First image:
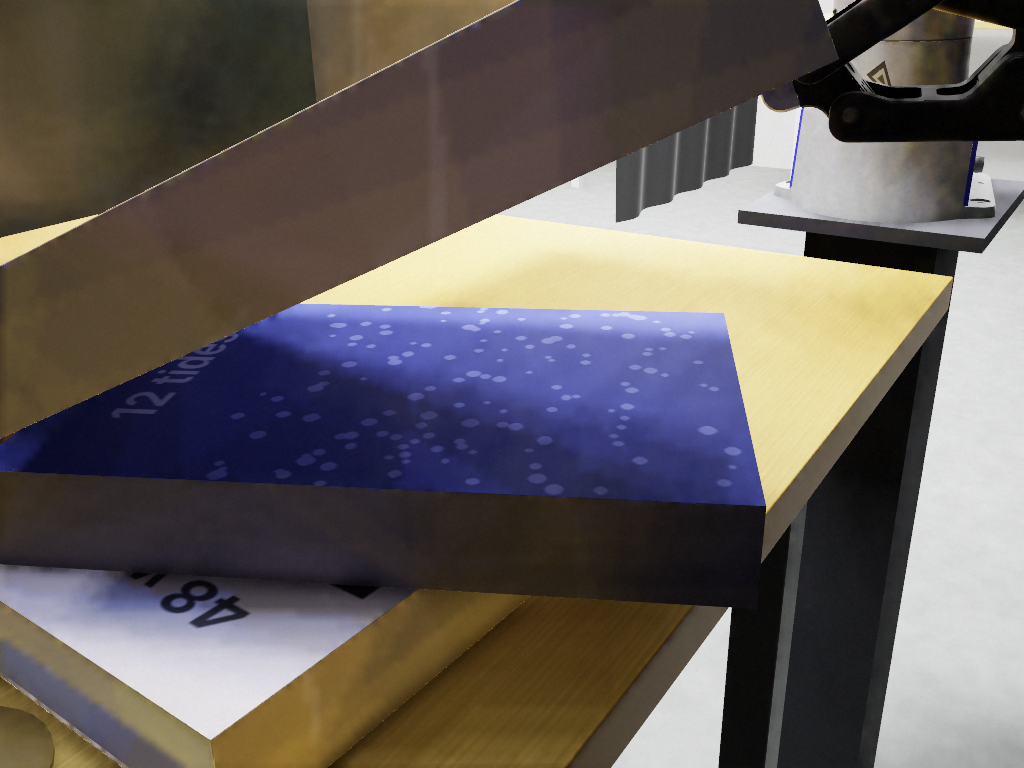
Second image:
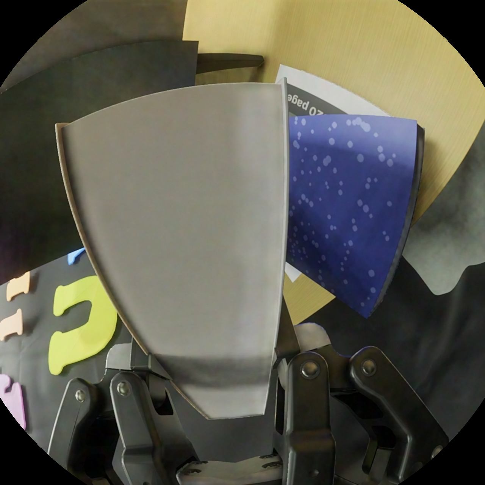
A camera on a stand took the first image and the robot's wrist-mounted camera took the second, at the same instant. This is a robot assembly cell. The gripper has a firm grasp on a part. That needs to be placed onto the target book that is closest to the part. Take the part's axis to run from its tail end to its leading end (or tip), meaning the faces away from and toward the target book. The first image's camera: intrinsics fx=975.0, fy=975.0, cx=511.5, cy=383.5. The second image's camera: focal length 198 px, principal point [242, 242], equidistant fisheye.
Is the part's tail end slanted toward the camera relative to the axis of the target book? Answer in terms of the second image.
no

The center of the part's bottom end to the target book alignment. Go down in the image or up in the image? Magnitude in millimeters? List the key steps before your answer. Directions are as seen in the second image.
Leading end at [239, 227], target book at [286, 197]
Gap along the axis ≈ 62.7 mm
Pushed straight on, it lands at [290, 211]
Its miss has a component of 14.4 px down in the image
Scale that way ≈ 0.95 px/mm
Offset = 14.4 / 0.95 = 15.2 mm
Final answer: up, 15.2 mm

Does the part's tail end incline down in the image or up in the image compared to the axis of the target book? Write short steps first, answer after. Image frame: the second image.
Leading end at [239, 227]
30 mm back along its center line: [205, 231]
If it were straight, that would be at [208, 238]
The difference has a component of 7.2 px up in the image
At about 1.15 px/mm, that's 7.2 / 1.15 = 6.3 mm
Its tail end leans asin(6.3 / 30) = 12° that way, so its leading end points down in the image
Final answer: up

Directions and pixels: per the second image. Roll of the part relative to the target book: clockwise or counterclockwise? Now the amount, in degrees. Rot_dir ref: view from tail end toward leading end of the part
counterclockwise, 1 degree

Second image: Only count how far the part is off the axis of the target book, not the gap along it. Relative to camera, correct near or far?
Near

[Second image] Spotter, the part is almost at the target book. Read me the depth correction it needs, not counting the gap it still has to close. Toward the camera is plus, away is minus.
+0.7 mm

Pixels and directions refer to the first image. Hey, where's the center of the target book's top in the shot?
[408, 378]

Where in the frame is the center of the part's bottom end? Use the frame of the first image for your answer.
[404, 221]

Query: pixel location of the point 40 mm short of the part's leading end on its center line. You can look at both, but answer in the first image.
[347, 107]

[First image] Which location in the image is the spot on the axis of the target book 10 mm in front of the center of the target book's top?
[406, 353]

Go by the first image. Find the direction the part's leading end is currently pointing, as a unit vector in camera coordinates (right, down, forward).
[0.42, 0.86, 0.28]

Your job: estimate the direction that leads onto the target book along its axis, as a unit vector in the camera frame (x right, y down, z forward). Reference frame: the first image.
[0.02, 0.92, 0.40]

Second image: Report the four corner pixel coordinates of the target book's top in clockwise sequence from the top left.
[226, 127], [417, 119], [367, 319], [237, 228]

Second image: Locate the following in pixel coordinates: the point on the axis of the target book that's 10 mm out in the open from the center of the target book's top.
[279, 199]

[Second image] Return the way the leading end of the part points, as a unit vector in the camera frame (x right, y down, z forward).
[0.99, -0.10, 0.07]

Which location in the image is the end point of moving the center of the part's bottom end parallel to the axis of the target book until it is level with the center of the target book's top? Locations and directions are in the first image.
[415, 393]
